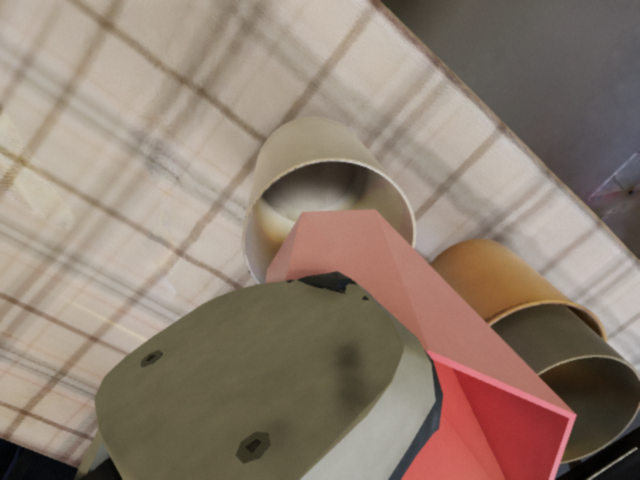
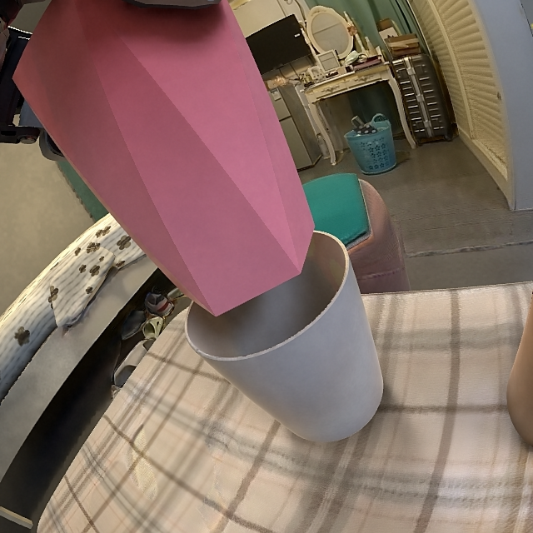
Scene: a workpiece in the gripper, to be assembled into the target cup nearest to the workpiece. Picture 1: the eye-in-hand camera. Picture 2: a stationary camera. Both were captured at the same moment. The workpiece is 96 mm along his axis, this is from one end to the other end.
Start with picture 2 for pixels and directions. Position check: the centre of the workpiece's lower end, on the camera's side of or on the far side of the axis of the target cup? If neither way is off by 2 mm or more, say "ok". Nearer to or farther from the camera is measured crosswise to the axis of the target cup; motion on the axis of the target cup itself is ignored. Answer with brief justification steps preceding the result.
Picture 2: leading end at (247, 260), target cup at (259, 284)
Picture 1: leading end at (337, 266), target cup at (330, 242)
Let g be the gap along the axis, d the offset away from picture 2's camera, and s the offset to the right in picture 2
s ≈ 0.8 mm
In picture 2 it looks 9.4 mm out along the axis: 0.85 g + 0.53 d = 9.4
In picture 1 it looks 9.8 mm out along the axis: 0.47 g - 0.87 d + 0.11 s = 9.8
Solving: g = 13.5 mm, d = -3.9 mm
Answer: camera's side
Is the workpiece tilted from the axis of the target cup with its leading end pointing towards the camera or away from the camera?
towards
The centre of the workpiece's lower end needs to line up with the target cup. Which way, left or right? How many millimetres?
0.8 mm left
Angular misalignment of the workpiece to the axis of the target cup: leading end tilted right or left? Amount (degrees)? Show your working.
Leading end at (247, 260)
50 mm back along its center line: (176, 135)
If it were straight, that would be at (173, 137)
The difference has a component of 3.2 px right
At about 3.23 px/mm, that's 3.2 / 3.23 = 1.0 mm
Its rear end leans asin(1.0 / 50) = 1° that way, so its leading end points left
Answer: 1 deg left
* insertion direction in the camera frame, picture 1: [-0.10, -0.45, 0.89]
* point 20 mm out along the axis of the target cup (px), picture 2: (235, 244)
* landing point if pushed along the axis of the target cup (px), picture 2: (264, 287)
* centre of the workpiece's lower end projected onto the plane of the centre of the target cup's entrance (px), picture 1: (332, 250)
